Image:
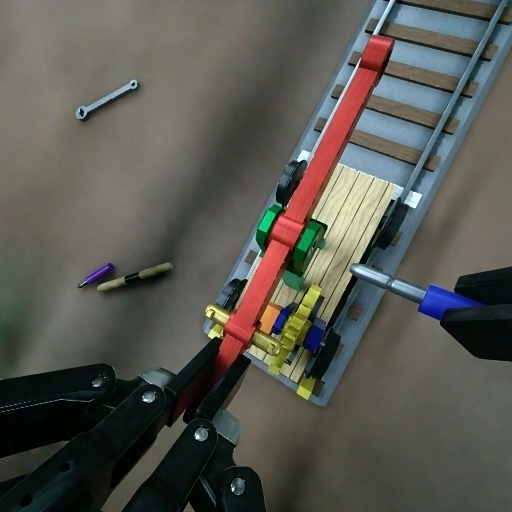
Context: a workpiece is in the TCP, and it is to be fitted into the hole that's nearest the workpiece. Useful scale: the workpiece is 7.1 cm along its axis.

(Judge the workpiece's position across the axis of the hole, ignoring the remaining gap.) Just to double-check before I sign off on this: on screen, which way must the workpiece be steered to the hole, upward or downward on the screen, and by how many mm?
Upward, 1.2 mm

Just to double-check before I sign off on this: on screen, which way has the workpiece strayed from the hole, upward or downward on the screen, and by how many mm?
Downward, 1.2 mm

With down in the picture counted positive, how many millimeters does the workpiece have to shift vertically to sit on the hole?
-1.2 mm

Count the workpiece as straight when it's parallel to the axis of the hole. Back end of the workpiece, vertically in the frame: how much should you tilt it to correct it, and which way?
3.2°, down

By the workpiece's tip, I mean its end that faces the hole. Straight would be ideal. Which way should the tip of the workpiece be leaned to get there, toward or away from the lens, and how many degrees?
Toward the lens, 13.5°

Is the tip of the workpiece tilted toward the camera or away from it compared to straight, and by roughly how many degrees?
Away from the camera, 13.5°

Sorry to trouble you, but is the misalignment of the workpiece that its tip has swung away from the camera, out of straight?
Yes
